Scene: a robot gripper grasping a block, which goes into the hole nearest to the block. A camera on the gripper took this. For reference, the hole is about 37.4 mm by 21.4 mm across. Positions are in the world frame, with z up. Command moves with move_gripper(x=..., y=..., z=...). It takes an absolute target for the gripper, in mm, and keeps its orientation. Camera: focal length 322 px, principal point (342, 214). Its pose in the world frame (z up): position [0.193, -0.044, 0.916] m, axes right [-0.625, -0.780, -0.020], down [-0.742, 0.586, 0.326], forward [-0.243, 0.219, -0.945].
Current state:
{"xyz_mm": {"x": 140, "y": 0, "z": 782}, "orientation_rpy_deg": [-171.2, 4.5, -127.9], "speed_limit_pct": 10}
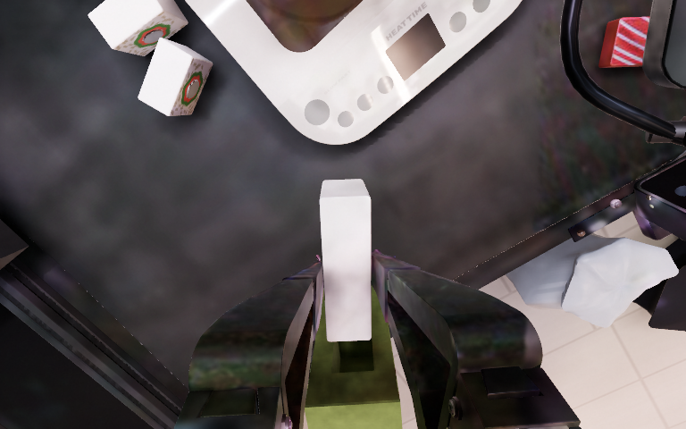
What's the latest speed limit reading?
10%
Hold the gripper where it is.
move_gripper(x=140, y=0, z=782)
